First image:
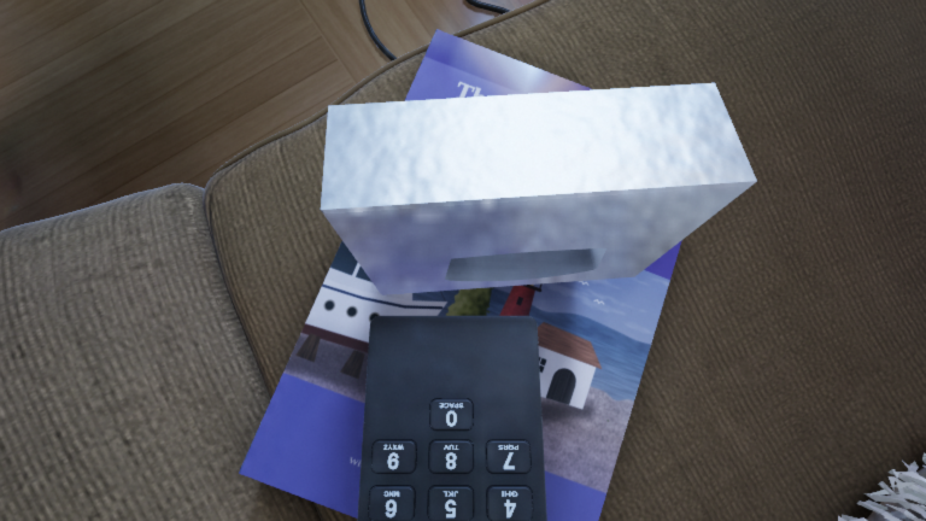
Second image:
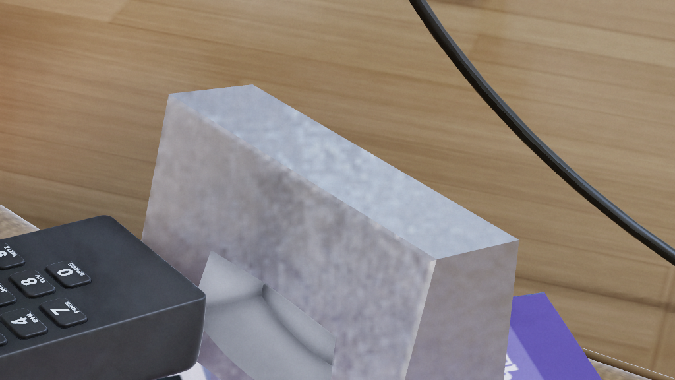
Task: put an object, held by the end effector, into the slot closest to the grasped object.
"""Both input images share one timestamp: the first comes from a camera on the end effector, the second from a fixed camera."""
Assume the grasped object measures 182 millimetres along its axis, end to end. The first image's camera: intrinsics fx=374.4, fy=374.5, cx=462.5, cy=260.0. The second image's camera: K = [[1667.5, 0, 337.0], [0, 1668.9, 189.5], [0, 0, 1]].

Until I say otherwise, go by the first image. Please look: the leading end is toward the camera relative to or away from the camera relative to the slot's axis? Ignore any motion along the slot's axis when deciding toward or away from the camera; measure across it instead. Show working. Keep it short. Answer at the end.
The first image: leading end at [454, 317], slot at [523, 267]
The second image: leading end at [156, 292], slot at [261, 333]
Let g be the gap along the axis, d the offset away from the first image's camera, and s the offset to the right in the first image
s ≈ -21.9 mm
In the first image it looks 11.5 mm out along the axis: 0.94 g + 0.34 d + 0.03 s = 11.5
In the second image it looks -15.4 mm across the axis (down is positive): 0.85 d + 0.53 s = -15.4
Solving: g = 14.5 mm, d = -4.5 mm
=> Toward
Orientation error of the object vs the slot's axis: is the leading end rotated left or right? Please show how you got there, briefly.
Leading end at [454, 317]
30 mm back along its center line: [453, 431]
If it were straight, that would be at [462, 432]
The difference has a component of 9.6 px left
At about 3.82 px/mm, that's 9.6 / 3.82 = 2.5 mm
Its back end leans asin(2.5 / 30) = 5° that way, so its leading end points right
=> Right
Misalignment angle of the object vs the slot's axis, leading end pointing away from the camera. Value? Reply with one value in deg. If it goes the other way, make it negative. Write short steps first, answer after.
If it were straight, the object would be seen about 77° from end-on
It's seen about 83° from end-on
Its back end leans 83 - 77 = 6° away from the camera, so its leading end points toward the camera
=> -6
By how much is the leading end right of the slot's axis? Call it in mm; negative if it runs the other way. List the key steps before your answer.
Leading end at [454, 317], slot at [523, 267]
Gap along the axis ≈ 14.6 mm
Pushed straight in, it lands at [451, 269]
Its miss has a component of 72.3 px left
Scale that way ≈ 3.3 px/mm
Offset = 72.3 / 3.3 = 21.9 mm
=> -21.9
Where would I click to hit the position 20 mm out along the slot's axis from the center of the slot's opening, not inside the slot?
[533, 332]
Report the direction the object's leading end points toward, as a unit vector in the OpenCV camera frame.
[0.00, -0.96, 0.27]
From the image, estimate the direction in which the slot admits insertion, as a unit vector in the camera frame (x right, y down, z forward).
[-0.07, -0.93, 0.37]
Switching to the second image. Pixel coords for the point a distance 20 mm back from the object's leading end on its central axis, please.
[83, 312]
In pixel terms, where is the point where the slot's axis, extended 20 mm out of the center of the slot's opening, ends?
[196, 350]
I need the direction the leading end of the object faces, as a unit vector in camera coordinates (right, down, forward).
[0.77, -0.19, 0.61]
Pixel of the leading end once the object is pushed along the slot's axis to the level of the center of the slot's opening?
[203, 282]
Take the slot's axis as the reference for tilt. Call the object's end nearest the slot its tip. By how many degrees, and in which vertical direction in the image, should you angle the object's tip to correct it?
2° down
